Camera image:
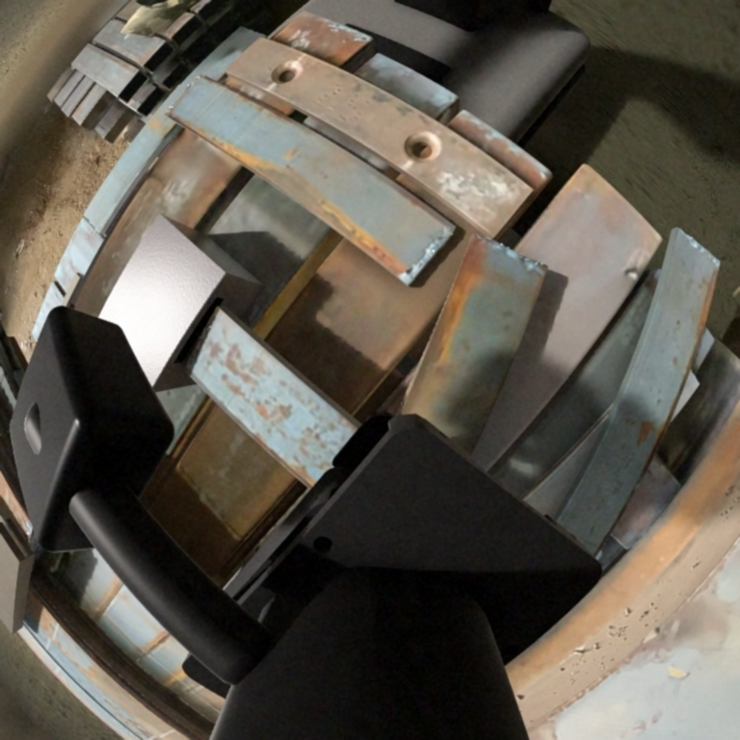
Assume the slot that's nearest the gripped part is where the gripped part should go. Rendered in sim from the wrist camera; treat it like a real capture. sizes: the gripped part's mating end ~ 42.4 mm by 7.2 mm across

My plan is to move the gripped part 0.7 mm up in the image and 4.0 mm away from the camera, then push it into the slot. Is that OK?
Not yet. That move goes the wrong way. Tilt the gripped part's tail end 4° away from the camera, pivoting on its leading end. Twist it 9° clockwise, as seen from its tail end. Shift the gripped part 0.7 mm up in the image and 4.0 mm toward the camera. Then slide it straight in.
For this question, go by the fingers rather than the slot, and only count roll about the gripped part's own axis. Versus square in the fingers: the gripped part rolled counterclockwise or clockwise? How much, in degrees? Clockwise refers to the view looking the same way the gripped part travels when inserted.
11° counterclockwise
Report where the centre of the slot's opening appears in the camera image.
(197, 331)
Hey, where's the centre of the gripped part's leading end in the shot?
(201, 337)
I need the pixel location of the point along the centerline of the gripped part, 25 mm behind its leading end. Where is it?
(232, 367)
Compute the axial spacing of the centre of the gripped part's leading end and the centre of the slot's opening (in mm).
2.7
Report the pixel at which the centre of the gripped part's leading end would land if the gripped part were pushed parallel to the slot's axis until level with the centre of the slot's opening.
(198, 334)
